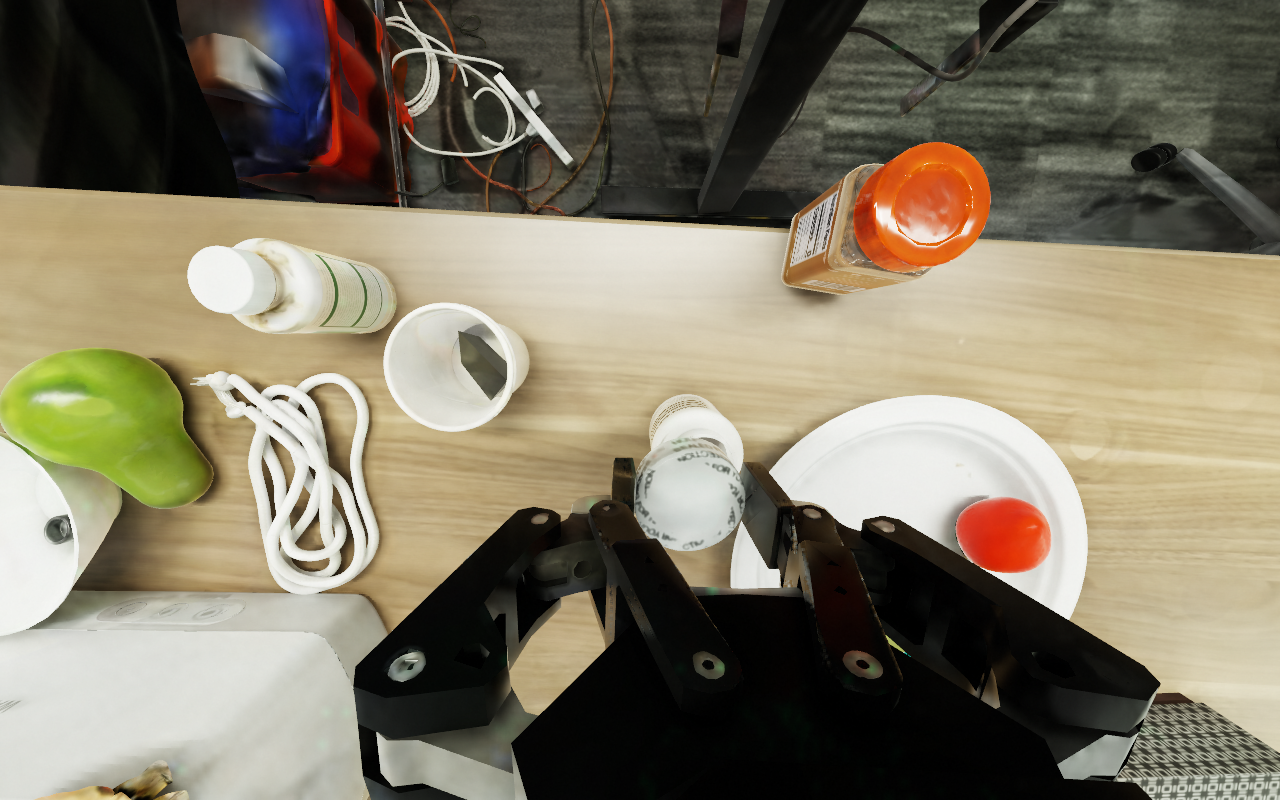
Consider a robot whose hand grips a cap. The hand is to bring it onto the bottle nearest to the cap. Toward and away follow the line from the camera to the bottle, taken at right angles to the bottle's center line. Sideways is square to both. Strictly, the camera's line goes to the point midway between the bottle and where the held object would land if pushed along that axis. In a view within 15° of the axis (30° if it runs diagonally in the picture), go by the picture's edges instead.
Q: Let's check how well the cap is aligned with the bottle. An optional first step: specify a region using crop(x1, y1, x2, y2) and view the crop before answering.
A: crop(540, 390, 740, 590)
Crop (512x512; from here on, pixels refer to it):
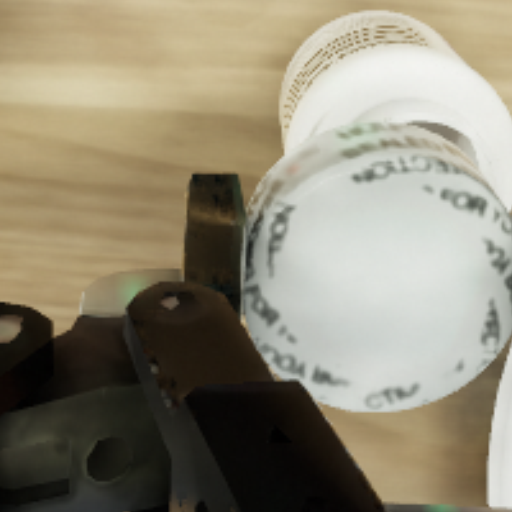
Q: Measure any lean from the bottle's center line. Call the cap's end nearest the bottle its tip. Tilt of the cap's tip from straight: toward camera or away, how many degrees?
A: Toward, 8°
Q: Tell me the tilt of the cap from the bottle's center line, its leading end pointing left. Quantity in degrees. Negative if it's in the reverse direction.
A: 1
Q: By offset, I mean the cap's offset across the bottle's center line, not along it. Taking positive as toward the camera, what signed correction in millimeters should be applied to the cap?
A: -7 mm
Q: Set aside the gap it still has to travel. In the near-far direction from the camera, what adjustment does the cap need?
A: Move it farther from the camera.
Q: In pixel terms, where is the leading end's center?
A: (368, 238)
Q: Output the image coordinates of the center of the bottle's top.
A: (417, 198)
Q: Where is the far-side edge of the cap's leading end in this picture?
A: (409, 344)
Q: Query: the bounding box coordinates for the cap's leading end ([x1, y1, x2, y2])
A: [240, 118, 495, 351]
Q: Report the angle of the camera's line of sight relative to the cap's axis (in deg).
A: 28°
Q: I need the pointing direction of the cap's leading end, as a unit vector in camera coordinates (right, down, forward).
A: [-0.07, -0.27, 0.96]
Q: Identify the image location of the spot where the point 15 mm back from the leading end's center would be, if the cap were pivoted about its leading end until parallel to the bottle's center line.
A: (379, 274)
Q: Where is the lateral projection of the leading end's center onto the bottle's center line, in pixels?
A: (445, 259)
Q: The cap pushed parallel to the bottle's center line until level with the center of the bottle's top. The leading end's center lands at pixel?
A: (352, 180)
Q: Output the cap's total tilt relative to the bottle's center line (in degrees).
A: 8°
